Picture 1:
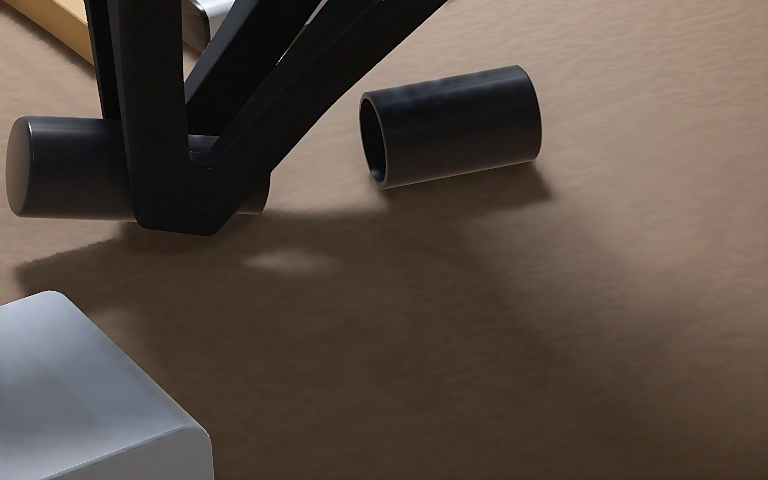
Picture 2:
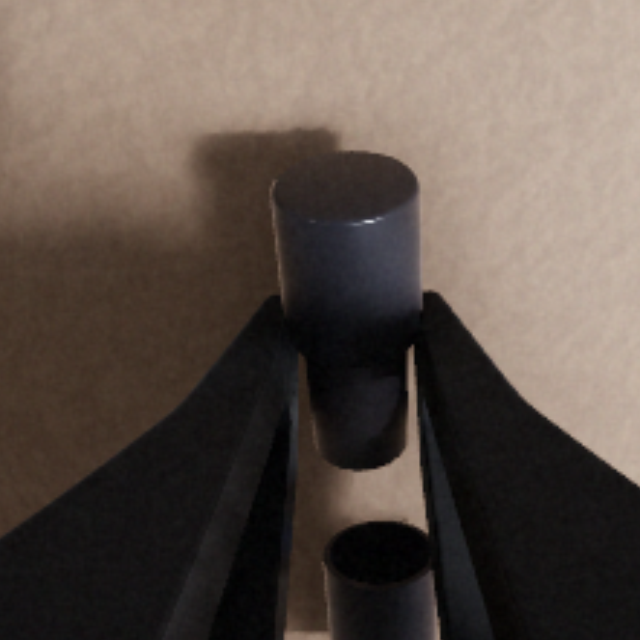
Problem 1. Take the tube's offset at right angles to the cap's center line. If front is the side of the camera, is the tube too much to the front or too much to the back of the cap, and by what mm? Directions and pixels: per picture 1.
Too much to the front, 1.0 mm.

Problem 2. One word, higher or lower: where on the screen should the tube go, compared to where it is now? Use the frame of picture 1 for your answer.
higher

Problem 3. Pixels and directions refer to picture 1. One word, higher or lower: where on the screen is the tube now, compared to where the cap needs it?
lower

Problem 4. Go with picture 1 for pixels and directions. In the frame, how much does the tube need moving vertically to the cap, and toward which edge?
2.4 mm, toward the top edge

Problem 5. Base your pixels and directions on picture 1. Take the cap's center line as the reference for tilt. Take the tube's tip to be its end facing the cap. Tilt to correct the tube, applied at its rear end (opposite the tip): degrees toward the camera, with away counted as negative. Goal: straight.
-8°

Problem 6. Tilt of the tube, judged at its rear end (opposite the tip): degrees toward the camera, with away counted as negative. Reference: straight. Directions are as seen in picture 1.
8°

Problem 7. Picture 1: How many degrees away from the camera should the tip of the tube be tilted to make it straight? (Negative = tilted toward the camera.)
-8°

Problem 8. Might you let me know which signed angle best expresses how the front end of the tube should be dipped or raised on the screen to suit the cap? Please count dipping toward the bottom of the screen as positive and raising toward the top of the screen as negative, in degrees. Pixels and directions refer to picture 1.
-12°

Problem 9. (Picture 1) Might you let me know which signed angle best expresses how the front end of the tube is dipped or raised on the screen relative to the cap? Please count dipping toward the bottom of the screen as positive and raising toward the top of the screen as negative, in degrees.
+12°
